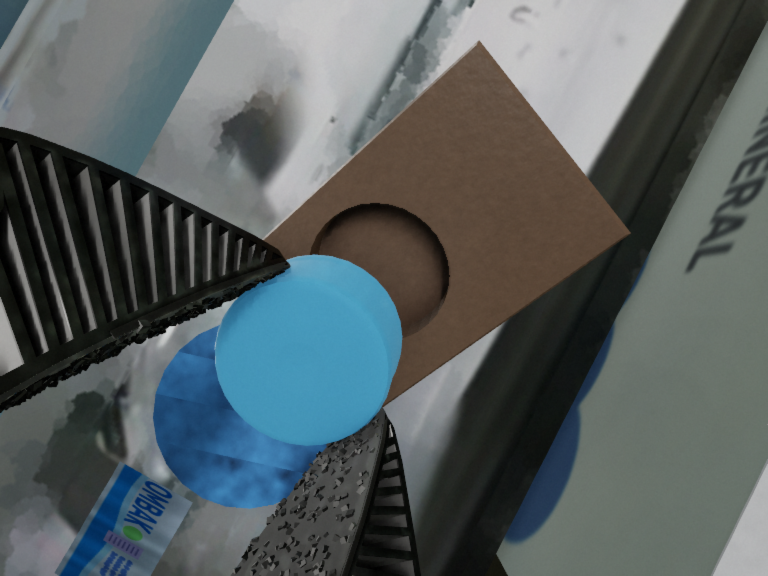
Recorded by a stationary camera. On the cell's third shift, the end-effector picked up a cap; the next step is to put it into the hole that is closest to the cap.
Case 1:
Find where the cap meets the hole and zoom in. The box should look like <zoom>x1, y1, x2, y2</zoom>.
<zoom>150, 90, 470, 410</zoom>
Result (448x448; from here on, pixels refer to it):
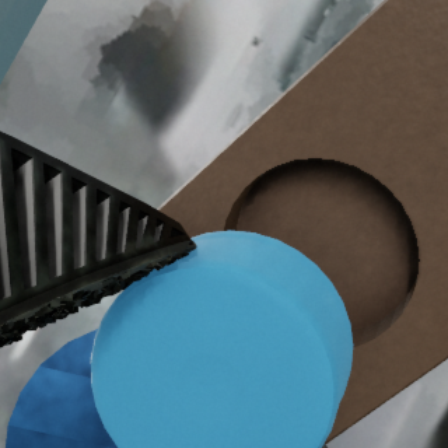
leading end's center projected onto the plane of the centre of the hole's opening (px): (291, 271)
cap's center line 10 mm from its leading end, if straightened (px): (215, 373)
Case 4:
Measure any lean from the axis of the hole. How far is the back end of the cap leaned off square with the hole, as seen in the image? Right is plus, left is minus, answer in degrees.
4.2°
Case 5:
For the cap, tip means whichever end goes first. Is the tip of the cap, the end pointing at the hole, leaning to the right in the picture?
No
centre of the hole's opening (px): (318, 258)
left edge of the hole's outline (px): (221, 253)
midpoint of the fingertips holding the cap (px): (235, 351)
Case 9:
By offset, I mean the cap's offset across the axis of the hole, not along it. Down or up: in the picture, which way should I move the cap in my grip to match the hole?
up
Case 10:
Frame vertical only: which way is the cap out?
Toward the bottom
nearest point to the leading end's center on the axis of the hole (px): (271, 329)
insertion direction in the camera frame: [0.18, -0.31, 0.93]
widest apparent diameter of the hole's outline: 201 px
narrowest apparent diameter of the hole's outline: 187 px
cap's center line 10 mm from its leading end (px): (221, 370)
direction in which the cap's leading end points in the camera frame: [0.11, -0.26, 0.96]
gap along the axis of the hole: 35 mm
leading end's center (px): (237, 344)
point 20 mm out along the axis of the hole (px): (294, 294)
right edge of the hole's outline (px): (419, 263)
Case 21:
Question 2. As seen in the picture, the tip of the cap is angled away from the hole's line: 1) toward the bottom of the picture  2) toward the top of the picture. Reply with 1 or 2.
1
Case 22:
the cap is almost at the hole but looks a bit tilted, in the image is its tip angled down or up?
its tip is angled down.
